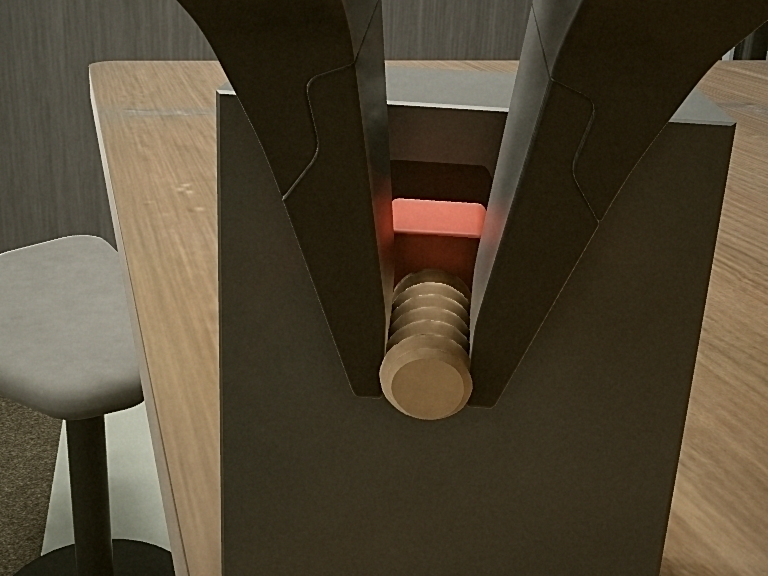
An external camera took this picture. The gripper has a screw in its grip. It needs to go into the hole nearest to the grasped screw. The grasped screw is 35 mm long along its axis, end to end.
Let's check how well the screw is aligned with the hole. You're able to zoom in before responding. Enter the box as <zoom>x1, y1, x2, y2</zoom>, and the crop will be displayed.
<zoom>260, 140, 600, 480</zoom>
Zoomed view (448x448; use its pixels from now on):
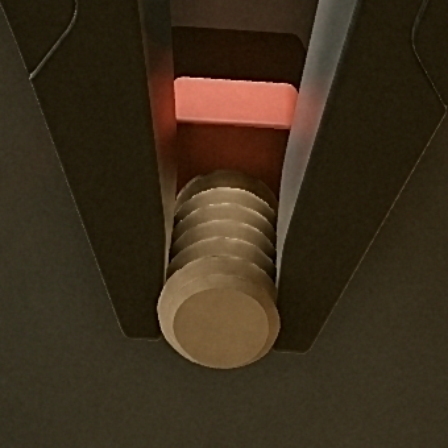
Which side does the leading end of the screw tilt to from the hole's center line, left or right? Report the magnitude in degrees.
left, 1°
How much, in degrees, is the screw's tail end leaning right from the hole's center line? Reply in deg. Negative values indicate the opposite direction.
1
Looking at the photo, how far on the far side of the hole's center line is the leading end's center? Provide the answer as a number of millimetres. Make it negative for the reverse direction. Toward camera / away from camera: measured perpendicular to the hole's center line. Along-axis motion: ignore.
2.5
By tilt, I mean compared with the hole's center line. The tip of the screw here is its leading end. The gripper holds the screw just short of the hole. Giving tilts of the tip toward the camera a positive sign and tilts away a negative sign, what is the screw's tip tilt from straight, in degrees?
+8°
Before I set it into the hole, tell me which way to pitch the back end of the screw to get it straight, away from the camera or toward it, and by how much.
Toward the camera by 8°
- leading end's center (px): (229,167)
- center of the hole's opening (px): (226,136)
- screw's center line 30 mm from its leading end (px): (219,301)
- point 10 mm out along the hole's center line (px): (223,162)
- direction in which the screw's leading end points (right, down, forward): [0.08, -0.48, 0.87]
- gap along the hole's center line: 4.5 mm
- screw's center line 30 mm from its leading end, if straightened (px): (217,265)
